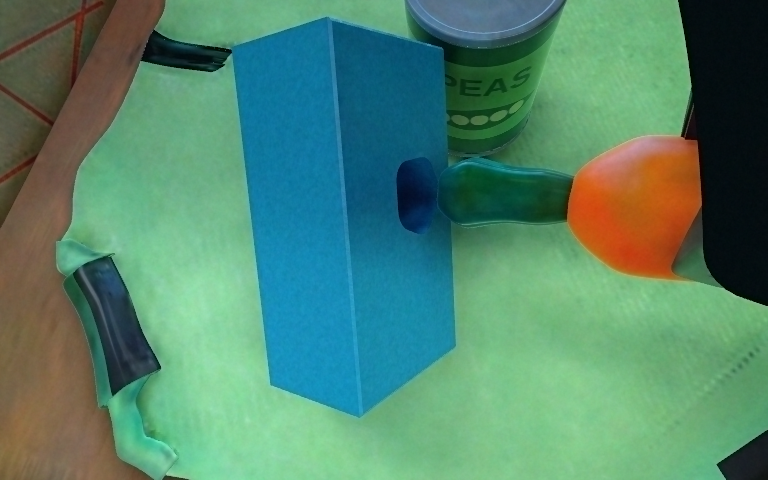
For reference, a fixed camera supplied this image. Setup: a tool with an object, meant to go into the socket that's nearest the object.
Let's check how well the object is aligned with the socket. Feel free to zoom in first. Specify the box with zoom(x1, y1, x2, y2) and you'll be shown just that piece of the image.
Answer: zoom(300, 0, 740, 440)
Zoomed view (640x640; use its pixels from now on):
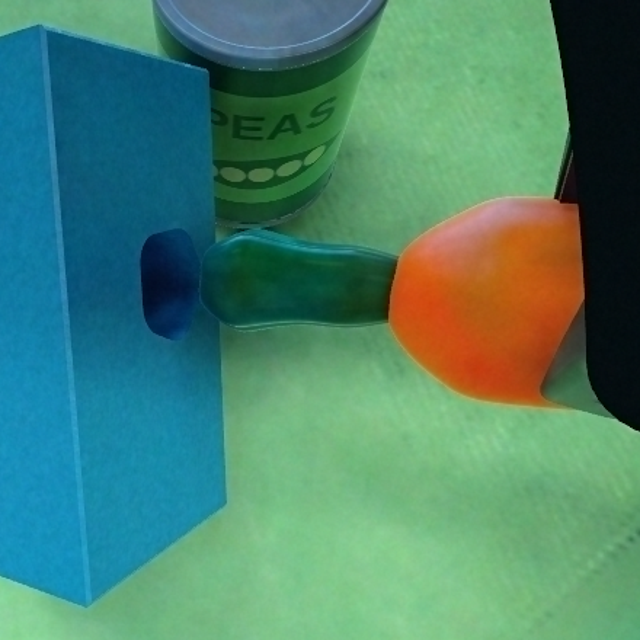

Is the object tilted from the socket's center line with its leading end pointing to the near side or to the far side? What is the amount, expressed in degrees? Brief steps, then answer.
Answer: If it were straight, the object would be seen about 60° from end-on
It's seen about 71° from end-on
Its back end leans 71 - 60 = 11° to the far side, so its leading end points to the near side
Answer: near side, 11 deg

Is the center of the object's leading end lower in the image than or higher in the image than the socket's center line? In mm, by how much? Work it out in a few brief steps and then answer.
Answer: Leading end at (206, 276), socket at (172, 282)
Gap along the axis ≈ 2.1 mm
Pushed straight in, it lands at (195, 277)
Its miss has a component of 5.4 px toward the top of the picture
Scale that way ≈ 5.98 px/mm
Offset = 5.4 / 5.98 = 0.9 mm
Answer: higher, 0.9 mm

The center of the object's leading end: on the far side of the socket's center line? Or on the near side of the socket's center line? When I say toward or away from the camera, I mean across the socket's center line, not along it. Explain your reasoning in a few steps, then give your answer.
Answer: Leading end at (206, 276), socket at (172, 282)
Gap along the axis ≈ 2.1 mm
Pushed straight in, it lands at (195, 277)
Its miss has a component of 23.5 px to the far side
Scale that way ≈ 3.19 px/mm
Offset = 23.5 / 3.19 = 7.4 mm
Answer: far side

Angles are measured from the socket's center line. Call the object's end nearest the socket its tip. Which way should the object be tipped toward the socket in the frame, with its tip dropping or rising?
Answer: dropping

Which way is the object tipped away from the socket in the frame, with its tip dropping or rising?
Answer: rising
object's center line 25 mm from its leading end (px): (359, 288)
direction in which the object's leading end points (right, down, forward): [-0.90, -0.11, 0.43]
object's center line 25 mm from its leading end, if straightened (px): (352, 275)
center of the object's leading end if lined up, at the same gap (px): (183, 282)
